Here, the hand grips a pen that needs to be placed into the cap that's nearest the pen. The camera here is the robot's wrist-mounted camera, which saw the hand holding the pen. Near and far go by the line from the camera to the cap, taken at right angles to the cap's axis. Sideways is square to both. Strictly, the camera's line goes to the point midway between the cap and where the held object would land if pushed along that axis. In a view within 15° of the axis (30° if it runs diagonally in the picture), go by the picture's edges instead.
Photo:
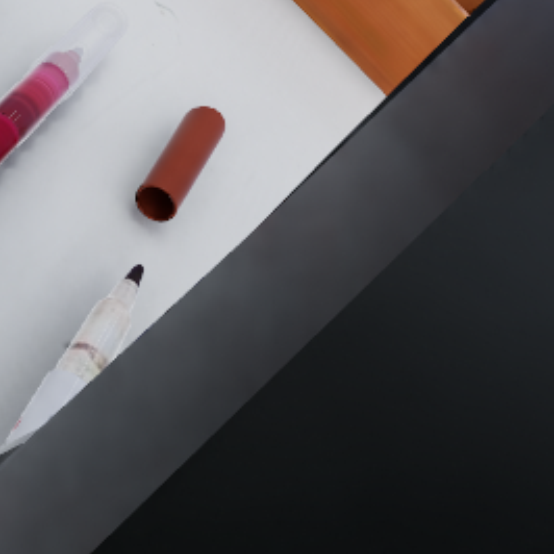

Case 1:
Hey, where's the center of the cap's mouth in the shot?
(155, 203)
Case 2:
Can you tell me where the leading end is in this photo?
(140, 266)
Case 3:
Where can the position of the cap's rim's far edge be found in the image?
(148, 216)
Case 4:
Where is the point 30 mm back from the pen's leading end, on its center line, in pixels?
(84, 365)
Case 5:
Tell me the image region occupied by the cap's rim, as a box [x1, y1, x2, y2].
[137, 187, 173, 219]
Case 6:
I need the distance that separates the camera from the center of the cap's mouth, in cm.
20.0 cm
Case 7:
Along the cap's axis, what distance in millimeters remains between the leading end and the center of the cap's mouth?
23.0 mm
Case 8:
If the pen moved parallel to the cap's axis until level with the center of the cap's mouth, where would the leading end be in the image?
(174, 207)
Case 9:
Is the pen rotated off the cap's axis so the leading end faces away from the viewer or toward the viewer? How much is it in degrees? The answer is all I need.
toward, 0.1 deg
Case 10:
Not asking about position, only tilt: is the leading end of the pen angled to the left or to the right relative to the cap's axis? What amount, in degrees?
left, 0.4 deg
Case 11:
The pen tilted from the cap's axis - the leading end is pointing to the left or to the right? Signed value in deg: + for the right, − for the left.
-0.4
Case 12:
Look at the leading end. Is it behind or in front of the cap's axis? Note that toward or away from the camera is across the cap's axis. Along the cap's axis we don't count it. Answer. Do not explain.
in front
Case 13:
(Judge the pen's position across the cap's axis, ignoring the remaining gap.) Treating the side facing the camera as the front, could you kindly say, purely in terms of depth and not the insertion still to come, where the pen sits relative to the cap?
In front of it
